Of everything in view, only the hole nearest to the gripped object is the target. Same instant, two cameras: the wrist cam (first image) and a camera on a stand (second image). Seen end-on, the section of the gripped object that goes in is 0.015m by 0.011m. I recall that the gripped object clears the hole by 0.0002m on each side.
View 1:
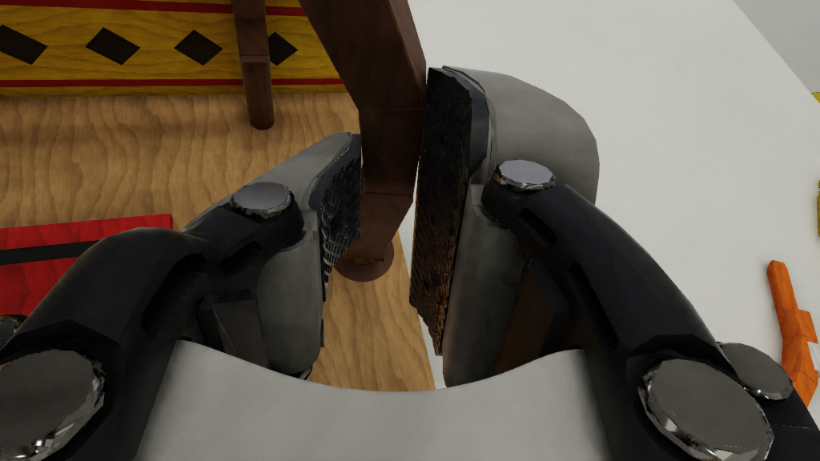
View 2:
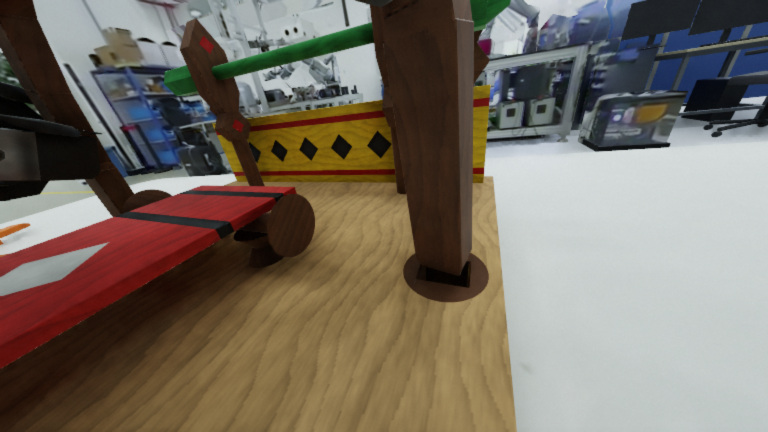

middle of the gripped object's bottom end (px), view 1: [363, 247]
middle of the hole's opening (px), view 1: [361, 250]
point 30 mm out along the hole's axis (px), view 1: [372, 219]
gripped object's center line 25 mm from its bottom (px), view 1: [370, 226]
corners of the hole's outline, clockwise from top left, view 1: [341, 239], [377, 235], [382, 261], [345, 265]
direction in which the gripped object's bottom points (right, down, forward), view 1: [-0.21, 0.34, 0.92]
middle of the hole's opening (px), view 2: [444, 269]
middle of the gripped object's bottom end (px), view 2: [444, 262]
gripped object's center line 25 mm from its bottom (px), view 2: [439, 196]
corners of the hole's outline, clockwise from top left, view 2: [424, 256], [469, 262], [467, 286], [417, 278]
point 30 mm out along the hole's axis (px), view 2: [443, 187]
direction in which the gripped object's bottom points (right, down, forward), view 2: [0.19, 0.84, 0.51]
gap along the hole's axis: 3.4 mm
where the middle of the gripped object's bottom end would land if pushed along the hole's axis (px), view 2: [444, 270]
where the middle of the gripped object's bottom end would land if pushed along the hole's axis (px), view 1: [362, 250]
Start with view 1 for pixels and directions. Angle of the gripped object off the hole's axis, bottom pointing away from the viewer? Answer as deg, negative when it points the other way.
5
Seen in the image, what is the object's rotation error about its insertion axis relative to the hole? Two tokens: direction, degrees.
clockwise 12
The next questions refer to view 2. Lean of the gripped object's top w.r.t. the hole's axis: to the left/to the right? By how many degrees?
left, 3 degrees
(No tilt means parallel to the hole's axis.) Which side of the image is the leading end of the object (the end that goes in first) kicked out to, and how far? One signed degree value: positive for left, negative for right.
-3°
